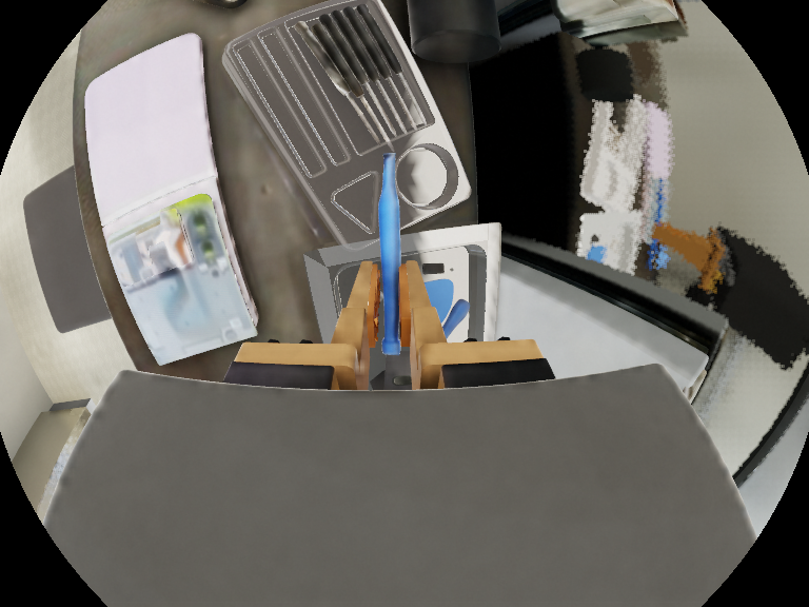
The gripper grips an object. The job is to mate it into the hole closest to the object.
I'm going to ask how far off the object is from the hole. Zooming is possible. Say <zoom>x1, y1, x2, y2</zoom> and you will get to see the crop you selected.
<zoom>340, 280, 460, 400</zoom>
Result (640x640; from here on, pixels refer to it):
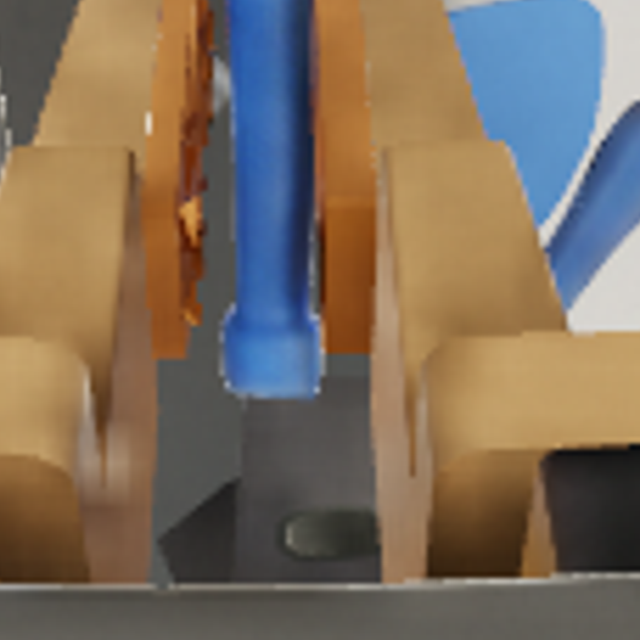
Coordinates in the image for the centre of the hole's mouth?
(335, 533)
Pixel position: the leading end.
(273, 397)
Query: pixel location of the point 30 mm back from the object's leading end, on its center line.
(265, 87)
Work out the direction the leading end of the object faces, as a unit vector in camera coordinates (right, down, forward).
[0.00, 0.88, 0.47]
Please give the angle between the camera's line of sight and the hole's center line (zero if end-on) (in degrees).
37 degrees
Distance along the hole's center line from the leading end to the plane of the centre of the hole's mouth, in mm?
20.4 mm
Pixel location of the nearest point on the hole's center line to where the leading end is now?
(331, 392)
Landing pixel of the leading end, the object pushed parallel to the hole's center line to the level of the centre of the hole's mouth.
(282, 537)
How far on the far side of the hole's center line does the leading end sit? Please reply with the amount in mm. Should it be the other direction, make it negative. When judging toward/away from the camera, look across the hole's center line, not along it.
-0.3
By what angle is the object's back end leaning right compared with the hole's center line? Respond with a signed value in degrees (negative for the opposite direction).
+1
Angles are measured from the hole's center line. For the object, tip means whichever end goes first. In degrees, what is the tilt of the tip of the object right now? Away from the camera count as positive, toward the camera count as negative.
-10°
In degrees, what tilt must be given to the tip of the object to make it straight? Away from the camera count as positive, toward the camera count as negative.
+10°
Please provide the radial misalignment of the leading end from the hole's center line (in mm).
5.1 mm
